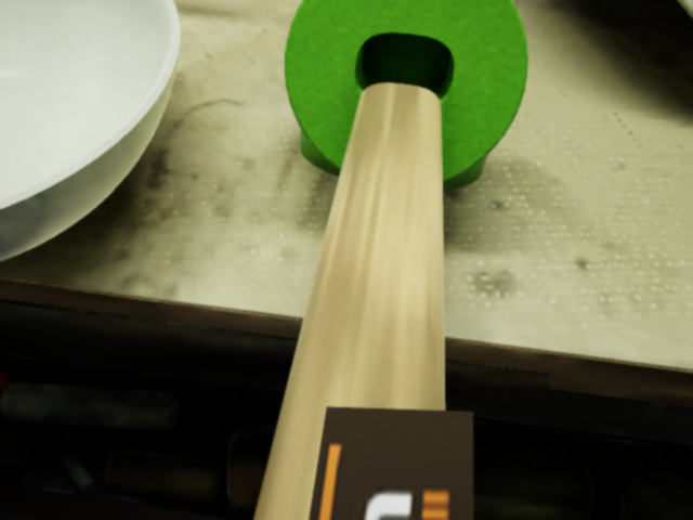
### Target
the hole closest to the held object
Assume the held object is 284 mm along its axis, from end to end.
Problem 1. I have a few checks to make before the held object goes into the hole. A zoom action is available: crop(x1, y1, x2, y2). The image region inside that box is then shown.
crop(210, 0, 530, 320)
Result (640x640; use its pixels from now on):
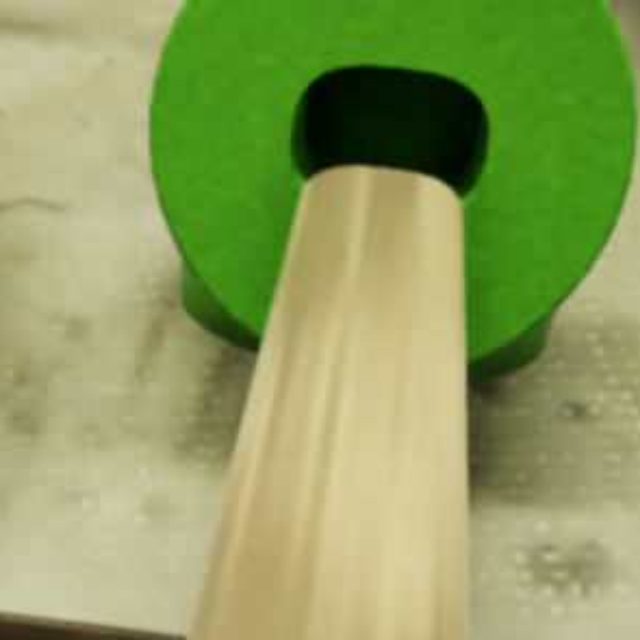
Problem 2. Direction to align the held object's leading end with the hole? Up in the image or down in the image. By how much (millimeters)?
9.6 mm up
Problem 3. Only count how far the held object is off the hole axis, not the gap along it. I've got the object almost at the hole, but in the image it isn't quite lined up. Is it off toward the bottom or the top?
bottom
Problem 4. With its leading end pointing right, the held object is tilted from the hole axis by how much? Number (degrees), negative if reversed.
+1
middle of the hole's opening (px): (388, 145)
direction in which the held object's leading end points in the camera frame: [0.11, -0.54, 0.83]
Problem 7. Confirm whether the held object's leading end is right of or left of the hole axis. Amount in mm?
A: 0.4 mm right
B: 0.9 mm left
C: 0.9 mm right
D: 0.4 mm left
B
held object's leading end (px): (378, 224)
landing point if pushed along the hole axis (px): (379, 217)
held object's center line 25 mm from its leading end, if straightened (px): (372, 272)
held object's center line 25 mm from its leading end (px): (368, 303)
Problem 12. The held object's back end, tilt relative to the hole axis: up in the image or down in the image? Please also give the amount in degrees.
9° down
